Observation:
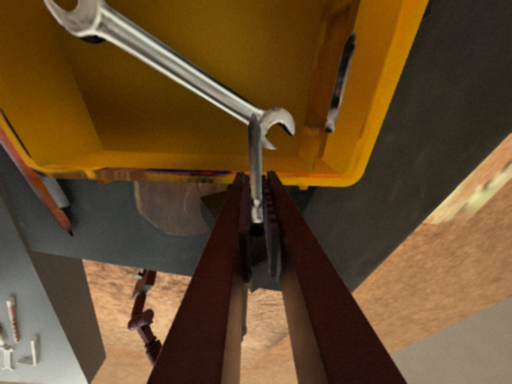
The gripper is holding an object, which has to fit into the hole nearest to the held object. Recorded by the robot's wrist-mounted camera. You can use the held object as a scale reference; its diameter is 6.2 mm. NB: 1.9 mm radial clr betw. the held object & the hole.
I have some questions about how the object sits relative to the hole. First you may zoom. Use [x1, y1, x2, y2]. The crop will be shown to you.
[210, 150, 310, 250]
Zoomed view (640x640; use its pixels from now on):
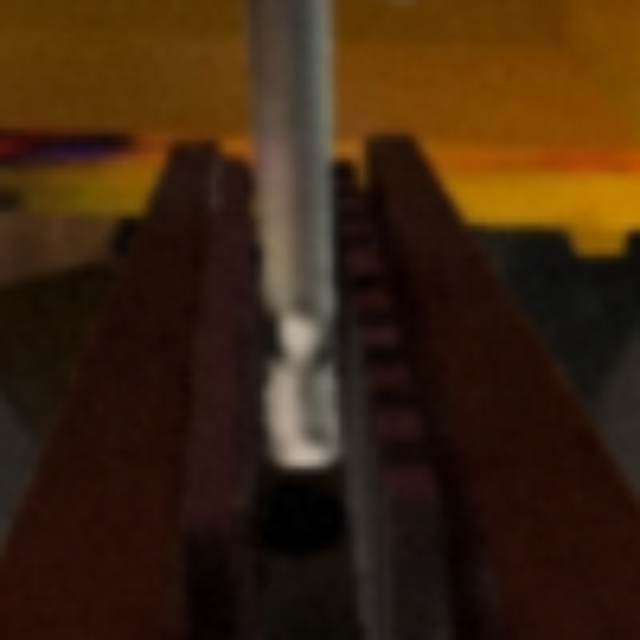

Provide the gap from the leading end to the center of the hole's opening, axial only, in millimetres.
7 mm

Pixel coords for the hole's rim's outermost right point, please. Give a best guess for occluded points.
[351, 520]

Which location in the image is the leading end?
[304, 453]

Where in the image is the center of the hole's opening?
[293, 517]

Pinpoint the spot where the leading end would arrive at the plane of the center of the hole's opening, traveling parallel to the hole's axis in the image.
[301, 519]

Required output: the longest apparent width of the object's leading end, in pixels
74 px

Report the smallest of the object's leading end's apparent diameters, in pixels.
33 px

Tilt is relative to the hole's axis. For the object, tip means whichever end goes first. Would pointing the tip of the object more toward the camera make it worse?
Yes

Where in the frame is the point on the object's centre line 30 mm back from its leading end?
[291, 97]
